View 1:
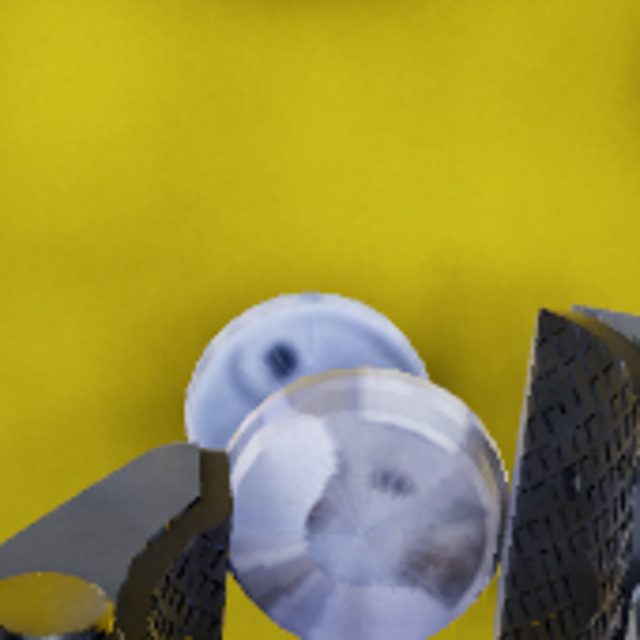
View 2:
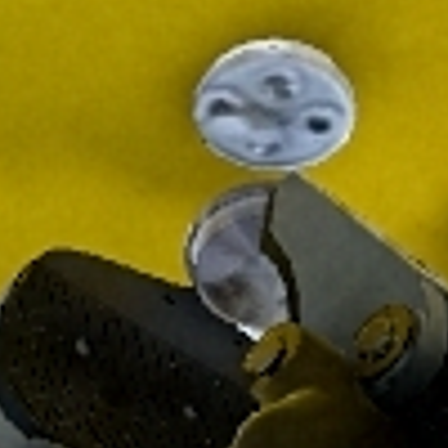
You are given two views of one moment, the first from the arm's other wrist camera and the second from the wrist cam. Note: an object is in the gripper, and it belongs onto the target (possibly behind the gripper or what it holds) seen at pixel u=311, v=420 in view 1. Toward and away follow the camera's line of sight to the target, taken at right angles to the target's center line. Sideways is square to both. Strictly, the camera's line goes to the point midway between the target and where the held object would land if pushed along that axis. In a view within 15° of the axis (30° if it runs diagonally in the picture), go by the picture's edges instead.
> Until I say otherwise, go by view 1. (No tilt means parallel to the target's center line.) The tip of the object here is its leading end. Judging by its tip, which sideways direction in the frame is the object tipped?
Right

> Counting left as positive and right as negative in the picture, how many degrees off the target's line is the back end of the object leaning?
10°

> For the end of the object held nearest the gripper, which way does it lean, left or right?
left

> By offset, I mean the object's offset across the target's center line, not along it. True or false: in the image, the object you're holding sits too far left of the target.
False

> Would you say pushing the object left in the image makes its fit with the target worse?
No

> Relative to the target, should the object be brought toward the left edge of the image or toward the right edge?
It should be brought toward the left edge.
